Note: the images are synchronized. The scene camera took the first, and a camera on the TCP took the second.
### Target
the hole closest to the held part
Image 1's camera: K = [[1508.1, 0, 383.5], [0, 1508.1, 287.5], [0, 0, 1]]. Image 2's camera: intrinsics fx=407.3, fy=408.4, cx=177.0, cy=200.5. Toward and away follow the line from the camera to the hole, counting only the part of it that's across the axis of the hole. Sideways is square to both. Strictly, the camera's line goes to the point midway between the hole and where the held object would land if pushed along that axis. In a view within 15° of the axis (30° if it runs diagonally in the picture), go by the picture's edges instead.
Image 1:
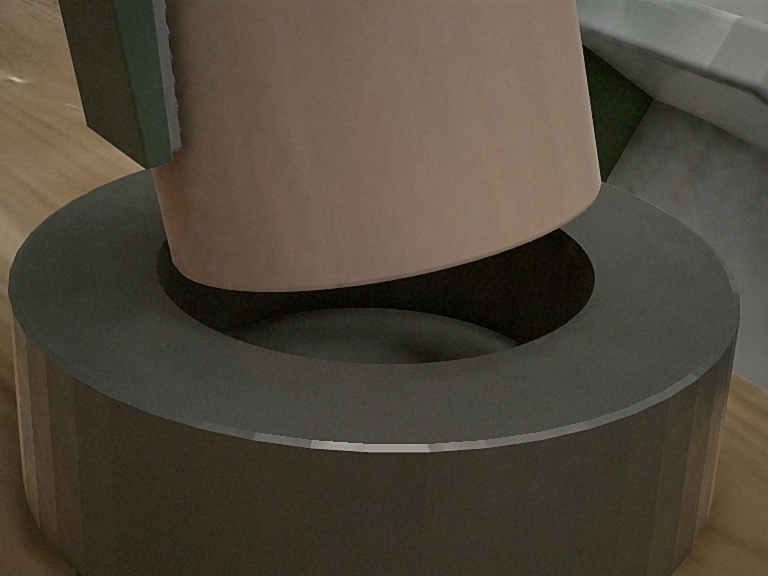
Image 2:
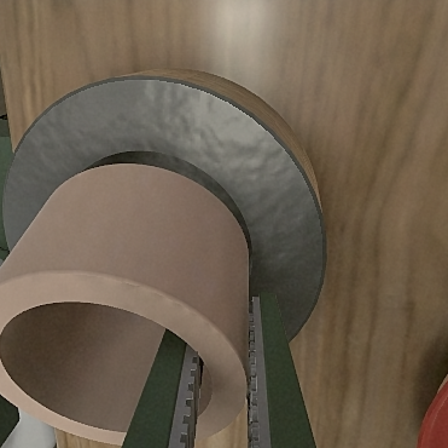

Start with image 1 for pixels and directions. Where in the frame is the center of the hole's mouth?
x=376, y=260

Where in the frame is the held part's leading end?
x=385, y=217

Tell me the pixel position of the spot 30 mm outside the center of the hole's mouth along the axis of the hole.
x=381, y=108

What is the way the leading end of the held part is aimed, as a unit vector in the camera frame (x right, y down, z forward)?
[0.18, 0.94, 0.30]

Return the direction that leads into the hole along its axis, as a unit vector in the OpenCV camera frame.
[-0.03, 0.90, 0.43]

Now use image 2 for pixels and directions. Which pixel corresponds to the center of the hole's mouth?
x=149, y=250

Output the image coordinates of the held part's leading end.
x=142, y=254

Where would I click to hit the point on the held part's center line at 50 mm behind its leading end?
x=103, y=376

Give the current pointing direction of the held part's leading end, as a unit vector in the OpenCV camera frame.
[0.14, -0.57, 0.81]

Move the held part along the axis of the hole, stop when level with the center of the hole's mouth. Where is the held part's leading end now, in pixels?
x=150, y=242

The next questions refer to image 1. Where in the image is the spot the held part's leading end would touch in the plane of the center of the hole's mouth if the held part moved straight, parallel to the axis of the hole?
x=384, y=268

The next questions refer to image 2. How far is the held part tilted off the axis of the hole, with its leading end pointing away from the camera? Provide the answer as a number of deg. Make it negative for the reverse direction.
-8.2

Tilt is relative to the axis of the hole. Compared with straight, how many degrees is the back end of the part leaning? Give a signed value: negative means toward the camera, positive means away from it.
+8.2°

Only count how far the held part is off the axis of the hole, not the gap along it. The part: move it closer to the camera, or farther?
Farther

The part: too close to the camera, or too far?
Too close

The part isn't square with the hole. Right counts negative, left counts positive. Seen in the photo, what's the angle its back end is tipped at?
-11.9°
